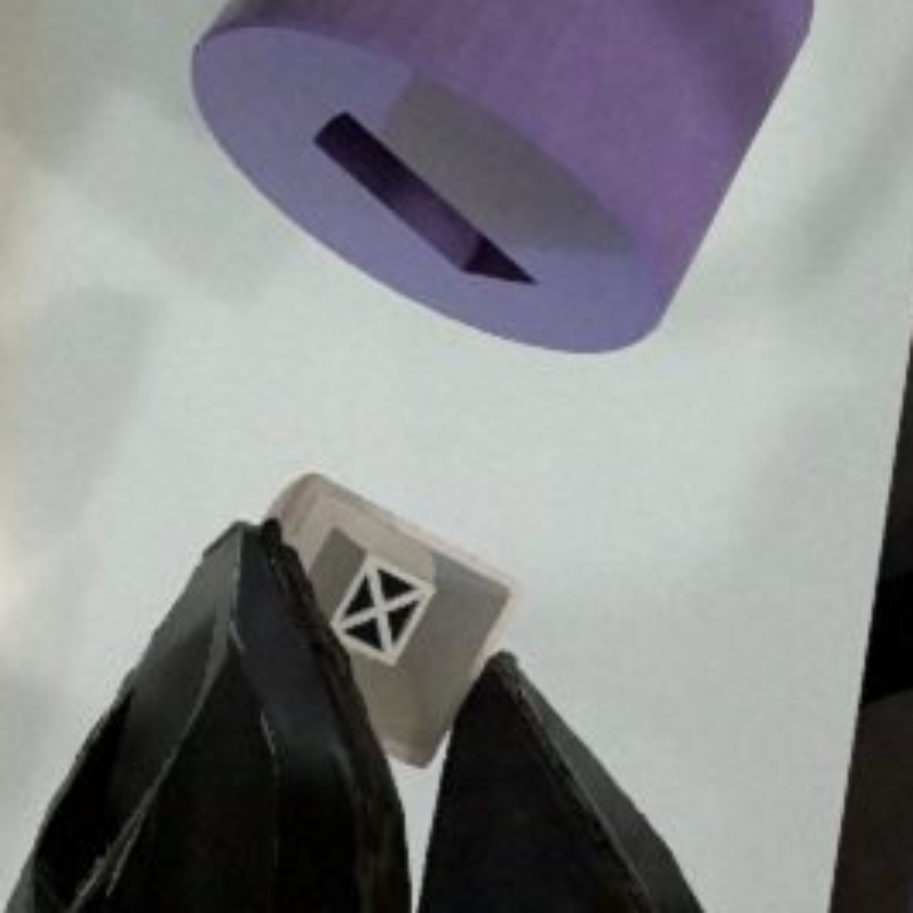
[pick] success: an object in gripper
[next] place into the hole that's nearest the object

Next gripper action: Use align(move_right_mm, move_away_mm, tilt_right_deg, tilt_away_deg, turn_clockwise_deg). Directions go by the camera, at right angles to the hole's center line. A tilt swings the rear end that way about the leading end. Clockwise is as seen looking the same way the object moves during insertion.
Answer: align(-12.6, -5.6, -1, -14, 0)
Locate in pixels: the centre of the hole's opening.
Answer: (416, 204)
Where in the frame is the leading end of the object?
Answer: (403, 517)
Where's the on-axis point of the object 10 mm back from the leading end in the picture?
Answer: (345, 622)
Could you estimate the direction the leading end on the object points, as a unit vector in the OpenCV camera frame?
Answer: [0.48, -0.86, 0.14]
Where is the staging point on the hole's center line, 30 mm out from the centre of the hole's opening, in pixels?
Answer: (238, 498)
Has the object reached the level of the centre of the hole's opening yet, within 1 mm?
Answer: No
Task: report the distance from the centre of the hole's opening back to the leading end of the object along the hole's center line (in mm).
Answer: 23.3
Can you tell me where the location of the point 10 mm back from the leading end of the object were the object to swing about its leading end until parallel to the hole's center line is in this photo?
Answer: (345, 621)
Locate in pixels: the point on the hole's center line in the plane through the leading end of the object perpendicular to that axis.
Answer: (280, 428)
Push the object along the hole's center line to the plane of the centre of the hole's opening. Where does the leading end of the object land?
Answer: (526, 295)
